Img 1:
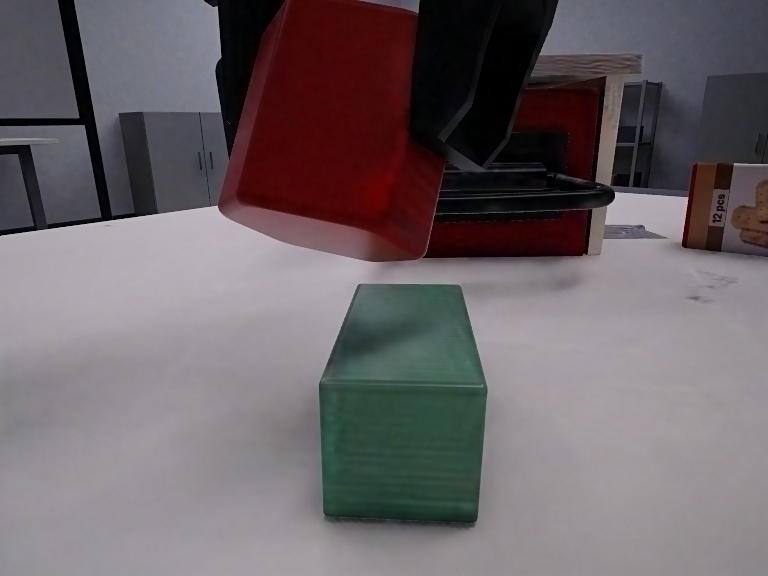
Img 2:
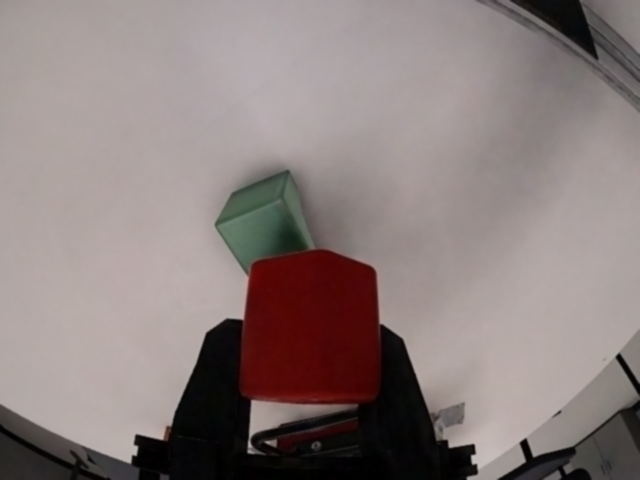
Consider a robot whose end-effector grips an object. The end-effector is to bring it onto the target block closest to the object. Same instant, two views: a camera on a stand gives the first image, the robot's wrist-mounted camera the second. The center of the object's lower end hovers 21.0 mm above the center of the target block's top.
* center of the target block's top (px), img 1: [406, 321]
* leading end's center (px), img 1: [320, 238]
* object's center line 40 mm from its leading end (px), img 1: [363, 59]
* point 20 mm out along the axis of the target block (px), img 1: [406, 235]
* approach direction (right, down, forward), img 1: [0.01, 0.95, 0.31]
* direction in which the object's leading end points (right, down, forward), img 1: [-0.21, 0.97, -0.11]
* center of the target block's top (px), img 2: [280, 271]
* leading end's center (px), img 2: [312, 277]
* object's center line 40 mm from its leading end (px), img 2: [308, 398]
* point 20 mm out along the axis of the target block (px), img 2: [276, 304]
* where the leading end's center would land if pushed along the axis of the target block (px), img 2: [312, 243]
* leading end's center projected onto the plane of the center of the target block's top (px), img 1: [325, 332]
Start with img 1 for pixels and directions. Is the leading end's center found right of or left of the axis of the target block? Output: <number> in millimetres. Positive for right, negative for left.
-18
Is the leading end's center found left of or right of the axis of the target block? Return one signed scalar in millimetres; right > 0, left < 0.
-18
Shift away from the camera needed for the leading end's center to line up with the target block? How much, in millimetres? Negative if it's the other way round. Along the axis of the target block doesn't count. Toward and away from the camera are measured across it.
5
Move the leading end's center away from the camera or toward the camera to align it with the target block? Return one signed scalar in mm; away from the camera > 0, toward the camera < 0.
5
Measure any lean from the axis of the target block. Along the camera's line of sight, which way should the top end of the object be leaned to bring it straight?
Toward the camera
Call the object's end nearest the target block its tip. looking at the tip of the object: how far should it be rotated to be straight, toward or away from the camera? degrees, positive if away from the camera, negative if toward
+24°
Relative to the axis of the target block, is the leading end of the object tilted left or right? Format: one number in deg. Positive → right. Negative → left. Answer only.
-14
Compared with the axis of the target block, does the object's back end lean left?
no
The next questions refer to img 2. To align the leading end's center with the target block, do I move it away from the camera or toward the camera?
away
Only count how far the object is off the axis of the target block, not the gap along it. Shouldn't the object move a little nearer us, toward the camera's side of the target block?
No
